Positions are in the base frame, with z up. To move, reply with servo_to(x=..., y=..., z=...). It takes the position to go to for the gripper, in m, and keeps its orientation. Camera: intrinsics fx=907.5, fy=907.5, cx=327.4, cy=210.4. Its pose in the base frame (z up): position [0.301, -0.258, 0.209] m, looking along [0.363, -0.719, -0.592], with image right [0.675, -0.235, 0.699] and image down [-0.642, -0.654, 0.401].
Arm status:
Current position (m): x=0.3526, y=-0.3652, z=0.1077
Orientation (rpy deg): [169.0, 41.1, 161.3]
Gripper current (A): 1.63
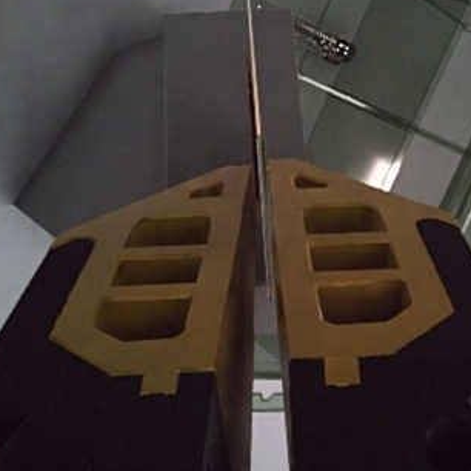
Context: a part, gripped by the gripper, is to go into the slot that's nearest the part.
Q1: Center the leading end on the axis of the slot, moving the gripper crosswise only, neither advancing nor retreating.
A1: servo_to(x=0.3686, y=-0.3585, z=0.0907)
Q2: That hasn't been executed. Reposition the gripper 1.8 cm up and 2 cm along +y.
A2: servo_to(x=0.3526, y=-0.3452, z=0.1257)
